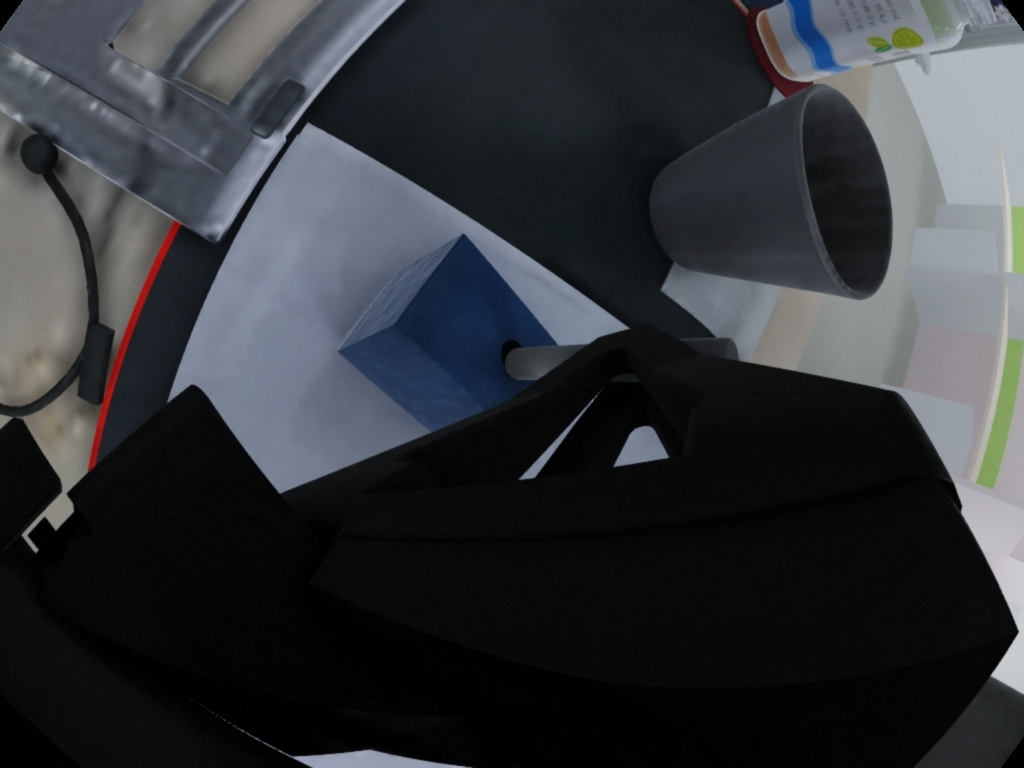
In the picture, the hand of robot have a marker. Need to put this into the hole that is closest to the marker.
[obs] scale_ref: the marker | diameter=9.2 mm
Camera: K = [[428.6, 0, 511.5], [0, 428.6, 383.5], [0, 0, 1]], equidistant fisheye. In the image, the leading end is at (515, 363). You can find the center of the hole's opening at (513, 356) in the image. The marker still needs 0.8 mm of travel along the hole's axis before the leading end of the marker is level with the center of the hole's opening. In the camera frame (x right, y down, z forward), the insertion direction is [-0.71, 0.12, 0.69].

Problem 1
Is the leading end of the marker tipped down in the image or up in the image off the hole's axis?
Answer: up
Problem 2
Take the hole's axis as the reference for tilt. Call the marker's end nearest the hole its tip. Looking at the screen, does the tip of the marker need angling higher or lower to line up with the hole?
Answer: Lower
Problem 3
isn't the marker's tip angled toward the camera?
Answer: no
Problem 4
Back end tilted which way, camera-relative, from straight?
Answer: Toward the camera.
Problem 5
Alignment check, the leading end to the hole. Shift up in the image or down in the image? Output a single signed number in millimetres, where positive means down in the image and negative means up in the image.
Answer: -2.3
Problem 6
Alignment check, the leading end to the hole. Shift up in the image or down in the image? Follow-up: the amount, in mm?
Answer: up, 2.3 mm
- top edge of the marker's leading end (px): (513, 348)
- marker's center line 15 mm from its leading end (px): (552, 362)
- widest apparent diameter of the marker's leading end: 31 px
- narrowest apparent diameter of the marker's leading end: 23 px
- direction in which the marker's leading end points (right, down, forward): [-0.65, -0.02, 0.76]
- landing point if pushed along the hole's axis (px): (513, 364)
